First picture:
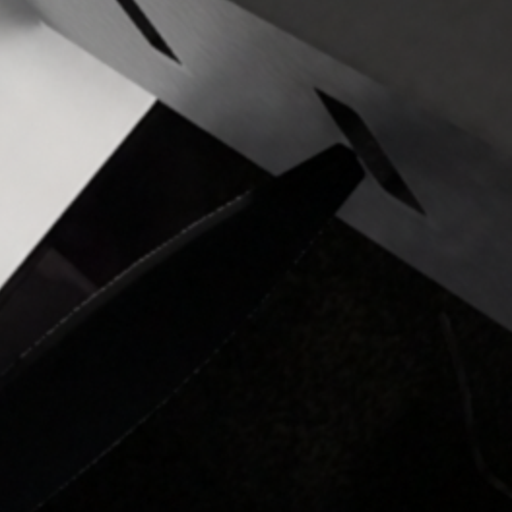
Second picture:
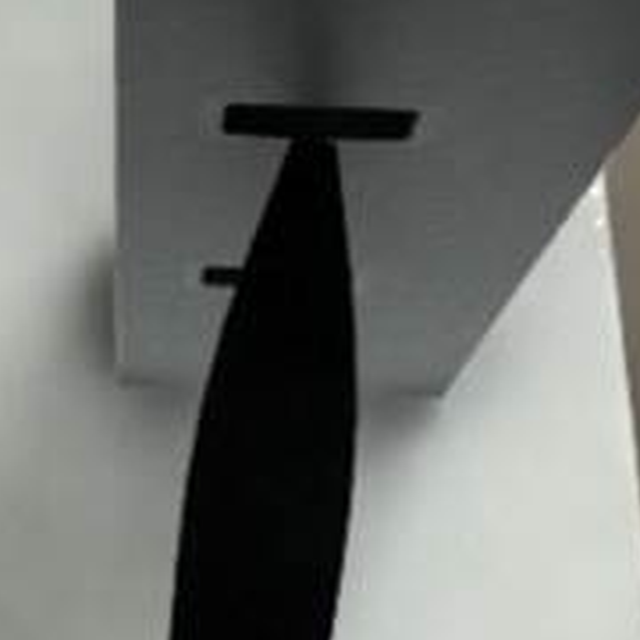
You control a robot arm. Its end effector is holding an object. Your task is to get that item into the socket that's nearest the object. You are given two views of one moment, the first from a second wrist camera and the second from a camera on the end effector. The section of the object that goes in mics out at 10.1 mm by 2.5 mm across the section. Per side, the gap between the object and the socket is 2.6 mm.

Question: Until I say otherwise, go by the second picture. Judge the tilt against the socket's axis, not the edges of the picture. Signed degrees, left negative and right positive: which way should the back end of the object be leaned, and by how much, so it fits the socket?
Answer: +4.4°
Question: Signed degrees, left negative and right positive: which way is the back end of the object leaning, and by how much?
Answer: -4.4°
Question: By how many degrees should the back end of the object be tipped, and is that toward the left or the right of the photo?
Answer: 4.4°, toward the right.
